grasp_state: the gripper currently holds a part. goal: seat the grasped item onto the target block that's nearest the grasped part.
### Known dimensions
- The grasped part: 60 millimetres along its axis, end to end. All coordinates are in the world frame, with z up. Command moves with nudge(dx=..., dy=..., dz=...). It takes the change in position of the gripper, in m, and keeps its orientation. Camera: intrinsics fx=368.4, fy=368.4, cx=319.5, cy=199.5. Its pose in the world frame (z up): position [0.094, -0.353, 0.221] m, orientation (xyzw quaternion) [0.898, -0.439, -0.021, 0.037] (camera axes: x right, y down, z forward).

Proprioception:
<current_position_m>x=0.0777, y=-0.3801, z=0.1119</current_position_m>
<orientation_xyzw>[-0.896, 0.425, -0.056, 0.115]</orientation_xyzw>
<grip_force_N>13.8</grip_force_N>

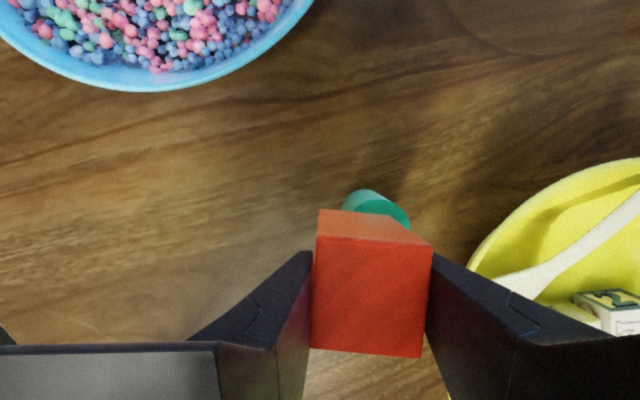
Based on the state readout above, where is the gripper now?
x=0.0777, y=-0.3801, z=0.1119
